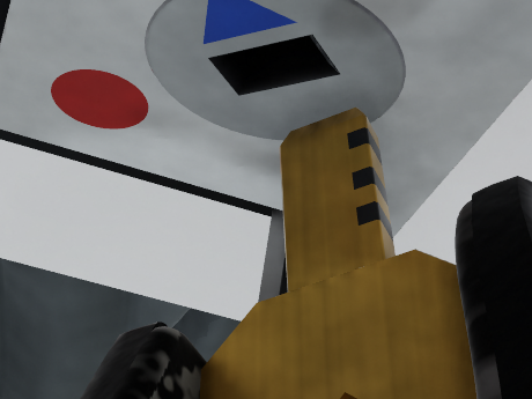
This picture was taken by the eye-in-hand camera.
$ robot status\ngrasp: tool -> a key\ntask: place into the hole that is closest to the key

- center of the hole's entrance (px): (274, 66)
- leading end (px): (326, 124)
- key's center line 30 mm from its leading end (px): (348, 340)
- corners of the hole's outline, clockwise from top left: (215, 60), (309, 39), (333, 71), (241, 91)
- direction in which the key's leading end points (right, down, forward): [-0.06, -0.67, 0.74]
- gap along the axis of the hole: 0.94 cm
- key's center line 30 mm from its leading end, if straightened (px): (292, 380)
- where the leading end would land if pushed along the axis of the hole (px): (335, 57)
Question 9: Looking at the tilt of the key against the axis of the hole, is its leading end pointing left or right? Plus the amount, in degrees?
left, 8°
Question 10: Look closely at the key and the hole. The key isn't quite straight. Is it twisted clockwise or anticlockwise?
clockwise
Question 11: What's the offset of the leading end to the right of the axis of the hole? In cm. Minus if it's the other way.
0.67
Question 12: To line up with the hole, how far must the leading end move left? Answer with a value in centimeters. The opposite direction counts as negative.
0.67
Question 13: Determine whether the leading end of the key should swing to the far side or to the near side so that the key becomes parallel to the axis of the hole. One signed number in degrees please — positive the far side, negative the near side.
-15
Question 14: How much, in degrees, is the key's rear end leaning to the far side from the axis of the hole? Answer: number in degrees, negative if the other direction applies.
-15
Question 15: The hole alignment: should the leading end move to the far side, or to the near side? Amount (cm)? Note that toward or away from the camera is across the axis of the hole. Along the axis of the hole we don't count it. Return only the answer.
far side, 0.33 cm
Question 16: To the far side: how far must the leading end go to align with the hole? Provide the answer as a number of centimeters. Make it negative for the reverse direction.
0.33
